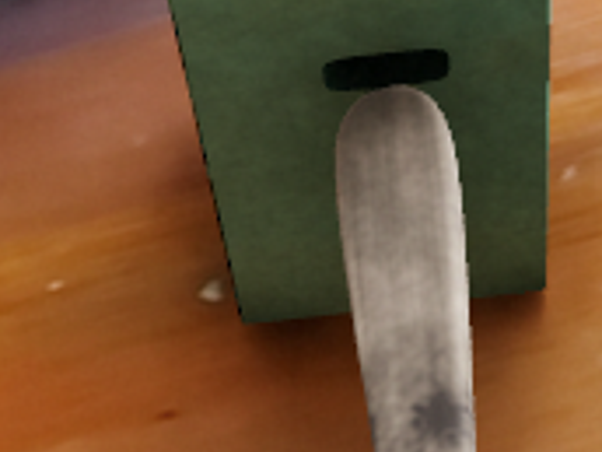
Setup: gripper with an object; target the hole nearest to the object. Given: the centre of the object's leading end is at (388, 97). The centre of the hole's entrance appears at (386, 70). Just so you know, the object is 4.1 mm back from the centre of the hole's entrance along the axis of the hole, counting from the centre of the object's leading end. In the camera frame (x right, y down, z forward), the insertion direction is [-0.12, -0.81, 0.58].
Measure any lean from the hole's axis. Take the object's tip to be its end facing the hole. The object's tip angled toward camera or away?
away
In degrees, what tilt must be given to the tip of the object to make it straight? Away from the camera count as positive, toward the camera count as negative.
-7°
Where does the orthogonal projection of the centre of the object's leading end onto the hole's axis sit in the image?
(389, 97)
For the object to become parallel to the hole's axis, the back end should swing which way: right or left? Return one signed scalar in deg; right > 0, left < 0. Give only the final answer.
1
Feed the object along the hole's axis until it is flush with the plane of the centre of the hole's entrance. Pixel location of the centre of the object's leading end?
(385, 70)
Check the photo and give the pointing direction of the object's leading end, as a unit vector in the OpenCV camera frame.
[-0.10, -0.73, 0.68]
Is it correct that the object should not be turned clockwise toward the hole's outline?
No
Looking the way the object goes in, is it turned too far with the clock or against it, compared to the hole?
Against it
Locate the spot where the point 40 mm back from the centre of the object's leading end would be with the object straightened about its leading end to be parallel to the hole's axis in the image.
(424, 397)
